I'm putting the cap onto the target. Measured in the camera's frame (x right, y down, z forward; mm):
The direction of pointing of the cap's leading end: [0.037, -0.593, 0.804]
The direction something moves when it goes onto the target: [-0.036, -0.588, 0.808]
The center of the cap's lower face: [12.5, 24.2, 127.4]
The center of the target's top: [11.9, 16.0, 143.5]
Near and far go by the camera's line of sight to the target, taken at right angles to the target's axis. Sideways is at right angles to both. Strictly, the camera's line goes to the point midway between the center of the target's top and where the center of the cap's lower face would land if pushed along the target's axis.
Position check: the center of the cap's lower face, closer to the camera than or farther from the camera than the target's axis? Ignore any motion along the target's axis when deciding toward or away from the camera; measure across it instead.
Closer
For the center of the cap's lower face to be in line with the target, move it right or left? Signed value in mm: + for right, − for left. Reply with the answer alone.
-0.4
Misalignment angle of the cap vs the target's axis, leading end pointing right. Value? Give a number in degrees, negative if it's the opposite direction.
4
